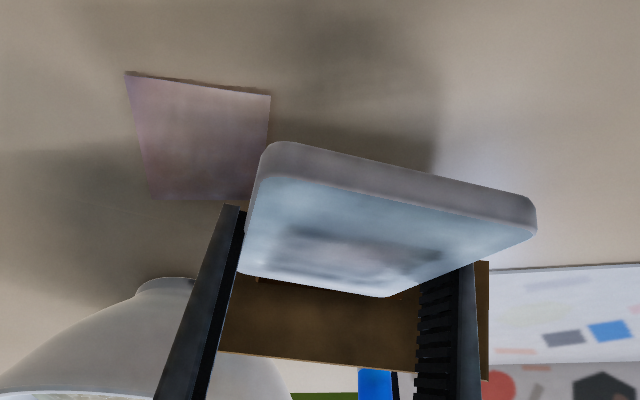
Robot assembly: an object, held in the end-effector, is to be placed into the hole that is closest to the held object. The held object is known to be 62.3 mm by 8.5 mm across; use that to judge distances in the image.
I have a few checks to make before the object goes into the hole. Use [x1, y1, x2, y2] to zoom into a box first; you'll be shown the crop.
[130, 20, 510, 400]
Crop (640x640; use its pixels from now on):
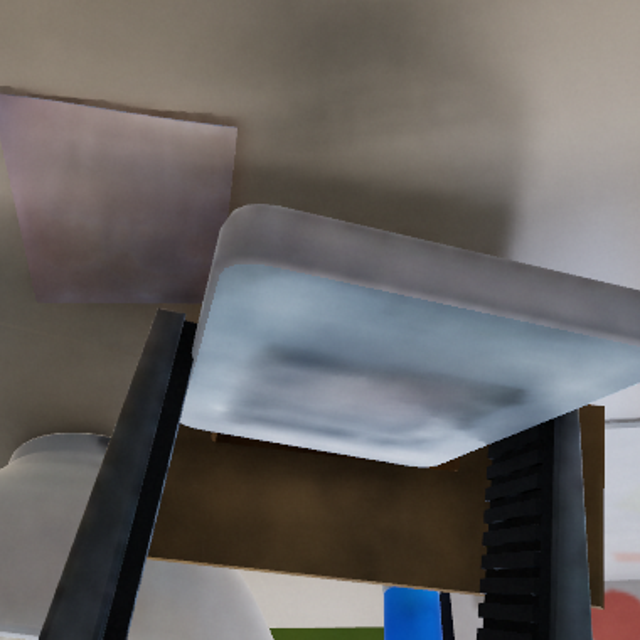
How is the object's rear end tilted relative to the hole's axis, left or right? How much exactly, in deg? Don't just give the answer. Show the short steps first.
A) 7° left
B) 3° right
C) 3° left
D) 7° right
Leading end at [308, 431]
50 mm back along its center line: [371, 374]
If it were straight, that would be at [336, 407]
The difference has a component of 36.2 px right
At about 5.73 px/mm, that's 36.2 / 5.73 = 6.3 mm
Its rear end leans asin(6.3 / 50) = 7° that way, so its leading end points left
Answer: D
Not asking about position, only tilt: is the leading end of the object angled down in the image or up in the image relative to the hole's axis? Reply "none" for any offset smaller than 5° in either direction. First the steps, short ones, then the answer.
Leading end at [308, 431]
50 mm back along its center line: [371, 374]
If it were straight, that would be at [336, 407]
The difference has a component of 33.4 px up in the image
At about 5.78 px/mm, that's 33.4 / 5.78 = 5.8 mm
Its rear end leans asin(5.8 / 50) = 7° that way, so its leading end points down in the image
Answer: Down
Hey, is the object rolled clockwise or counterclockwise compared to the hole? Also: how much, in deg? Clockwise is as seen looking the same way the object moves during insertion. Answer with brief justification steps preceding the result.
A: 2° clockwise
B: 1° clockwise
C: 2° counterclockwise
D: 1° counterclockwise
Across its leading end, its midline runs from [186, 410] to [422, 452]
Matched to the hole, that would run from [186, 414] to [422, 448]
So it's rolled about 2° clockwise
Answer: A
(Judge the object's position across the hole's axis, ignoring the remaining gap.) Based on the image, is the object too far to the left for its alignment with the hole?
Yes
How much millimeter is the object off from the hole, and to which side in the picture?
8.6 mm to the left
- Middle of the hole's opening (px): [338, 438]
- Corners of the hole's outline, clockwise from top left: [216, 403], [461, 435], [458, 472], [210, 441]
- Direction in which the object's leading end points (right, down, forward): [-0.24, 0.36, 0.90]
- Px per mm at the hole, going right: 3.9
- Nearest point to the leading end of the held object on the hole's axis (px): [343, 435]
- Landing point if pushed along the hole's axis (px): [304, 435]
